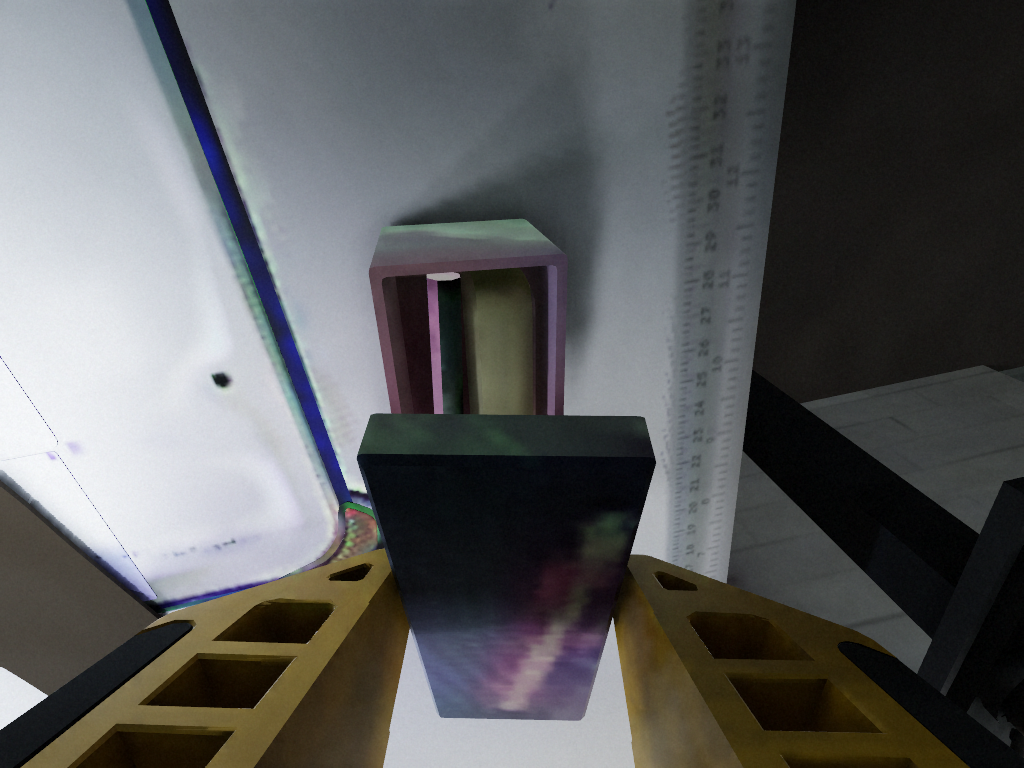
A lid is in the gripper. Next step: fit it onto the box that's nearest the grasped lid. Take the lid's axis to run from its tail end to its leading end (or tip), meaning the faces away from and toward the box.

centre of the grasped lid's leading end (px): [509, 593]
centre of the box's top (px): [486, 486]
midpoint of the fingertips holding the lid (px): [510, 572]
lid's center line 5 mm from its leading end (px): [509, 619]
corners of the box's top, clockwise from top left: [371, 271], [567, 257], [557, 620], [430, 642]
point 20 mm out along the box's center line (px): [500, 559]
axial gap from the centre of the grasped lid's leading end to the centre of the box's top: 15.6 mm
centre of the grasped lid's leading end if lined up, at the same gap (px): [497, 541]
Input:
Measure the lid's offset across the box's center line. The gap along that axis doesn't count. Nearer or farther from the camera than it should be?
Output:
farther
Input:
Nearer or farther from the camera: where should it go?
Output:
nearer
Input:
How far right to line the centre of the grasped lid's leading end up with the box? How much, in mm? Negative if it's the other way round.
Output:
-0.4
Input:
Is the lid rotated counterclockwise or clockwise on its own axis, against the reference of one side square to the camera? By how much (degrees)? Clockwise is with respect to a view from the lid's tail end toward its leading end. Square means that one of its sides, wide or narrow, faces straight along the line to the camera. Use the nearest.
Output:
counterclockwise, 1.1°
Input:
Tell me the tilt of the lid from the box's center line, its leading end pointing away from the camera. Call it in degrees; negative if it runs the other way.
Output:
-11.8
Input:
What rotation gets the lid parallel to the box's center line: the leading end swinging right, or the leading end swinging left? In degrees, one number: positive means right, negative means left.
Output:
-12.5
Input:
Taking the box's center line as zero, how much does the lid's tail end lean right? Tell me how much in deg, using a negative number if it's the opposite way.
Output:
-12.5
